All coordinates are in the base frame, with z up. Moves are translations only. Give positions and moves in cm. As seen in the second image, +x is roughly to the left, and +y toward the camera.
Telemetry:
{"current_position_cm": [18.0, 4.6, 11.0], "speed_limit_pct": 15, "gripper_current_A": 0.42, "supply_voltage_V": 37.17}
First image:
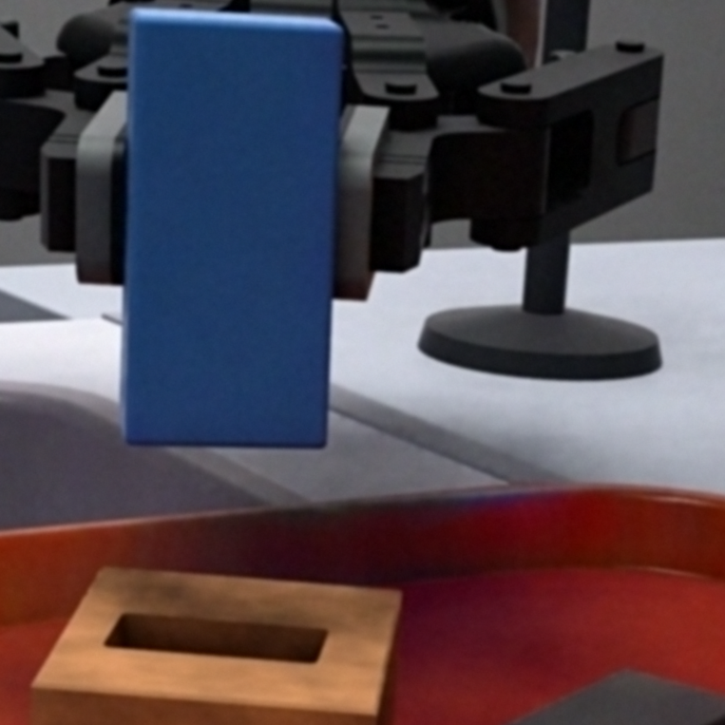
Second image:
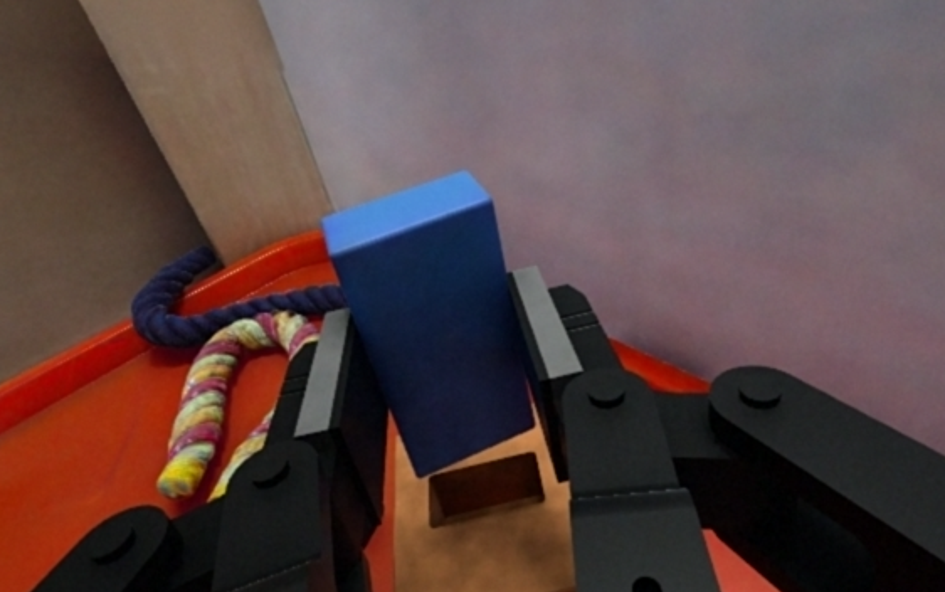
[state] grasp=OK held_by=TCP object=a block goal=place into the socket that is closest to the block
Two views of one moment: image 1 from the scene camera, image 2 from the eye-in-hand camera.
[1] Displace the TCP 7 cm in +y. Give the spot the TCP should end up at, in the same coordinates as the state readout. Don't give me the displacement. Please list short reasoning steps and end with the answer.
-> Now at [18.0, 4.6, 11.0]
Move by [0.0, 7.0, 0.0]
x: 18.0 + 0.0 = 18.0
y: 4.6 + 7.0 = 11.6
z: 11.0 + 0.0 = 11.0
Answer: [18.0, 11.6, 11.0]
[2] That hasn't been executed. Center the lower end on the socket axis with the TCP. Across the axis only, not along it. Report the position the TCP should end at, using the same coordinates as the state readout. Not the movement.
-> [18.1, 4.1, 11.0]
